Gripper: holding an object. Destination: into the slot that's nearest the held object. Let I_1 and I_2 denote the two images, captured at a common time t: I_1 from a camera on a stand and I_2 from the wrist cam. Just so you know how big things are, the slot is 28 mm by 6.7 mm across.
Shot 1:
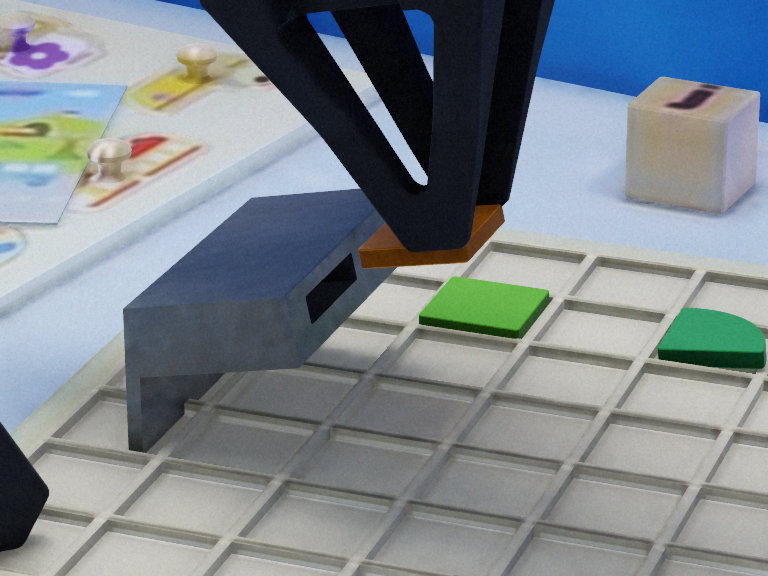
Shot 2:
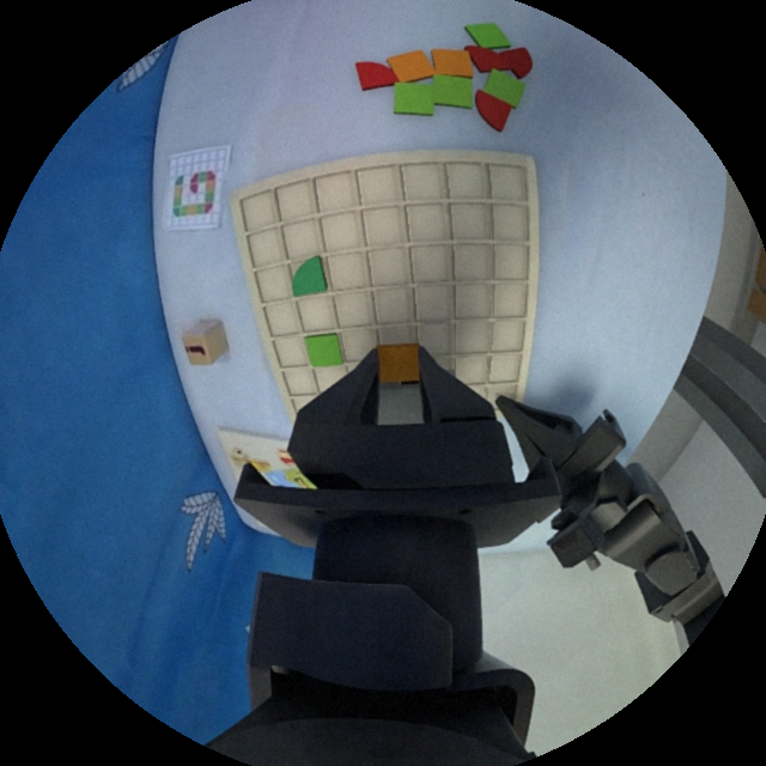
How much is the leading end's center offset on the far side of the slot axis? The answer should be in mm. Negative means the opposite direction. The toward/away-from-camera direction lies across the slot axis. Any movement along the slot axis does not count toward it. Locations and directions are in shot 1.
10
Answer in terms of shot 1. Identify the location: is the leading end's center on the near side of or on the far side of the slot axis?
far side
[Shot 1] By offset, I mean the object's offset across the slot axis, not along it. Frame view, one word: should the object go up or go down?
down
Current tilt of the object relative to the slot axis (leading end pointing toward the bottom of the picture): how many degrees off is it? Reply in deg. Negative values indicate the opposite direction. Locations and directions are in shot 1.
-1
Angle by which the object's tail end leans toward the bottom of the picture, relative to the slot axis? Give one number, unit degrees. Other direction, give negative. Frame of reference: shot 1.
1
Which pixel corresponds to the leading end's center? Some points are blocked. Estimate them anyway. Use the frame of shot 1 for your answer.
(379, 238)
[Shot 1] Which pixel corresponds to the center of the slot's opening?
(331, 287)
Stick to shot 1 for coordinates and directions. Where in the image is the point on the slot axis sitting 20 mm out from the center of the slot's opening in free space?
(413, 282)
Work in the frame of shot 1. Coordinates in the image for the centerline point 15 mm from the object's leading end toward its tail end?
(440, 234)
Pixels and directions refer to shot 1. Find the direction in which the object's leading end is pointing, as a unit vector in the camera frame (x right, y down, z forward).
[-0.91, 0.05, 0.41]
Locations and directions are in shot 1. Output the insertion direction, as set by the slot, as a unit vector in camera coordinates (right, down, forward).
[-0.91, 0.06, 0.40]
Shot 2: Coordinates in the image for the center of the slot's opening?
(420, 380)
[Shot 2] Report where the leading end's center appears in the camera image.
(400, 379)
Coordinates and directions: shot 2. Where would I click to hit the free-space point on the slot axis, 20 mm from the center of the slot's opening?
(419, 357)
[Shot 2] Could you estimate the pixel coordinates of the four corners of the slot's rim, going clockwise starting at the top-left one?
(399, 377), (440, 375), (441, 382), (399, 384)
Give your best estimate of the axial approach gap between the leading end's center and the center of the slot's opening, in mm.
8 mm
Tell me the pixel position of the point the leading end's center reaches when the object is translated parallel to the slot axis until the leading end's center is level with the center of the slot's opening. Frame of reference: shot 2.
(401, 388)
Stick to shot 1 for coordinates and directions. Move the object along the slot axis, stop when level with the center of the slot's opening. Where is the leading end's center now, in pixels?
(346, 241)
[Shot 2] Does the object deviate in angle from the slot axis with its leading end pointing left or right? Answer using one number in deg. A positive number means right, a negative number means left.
-1
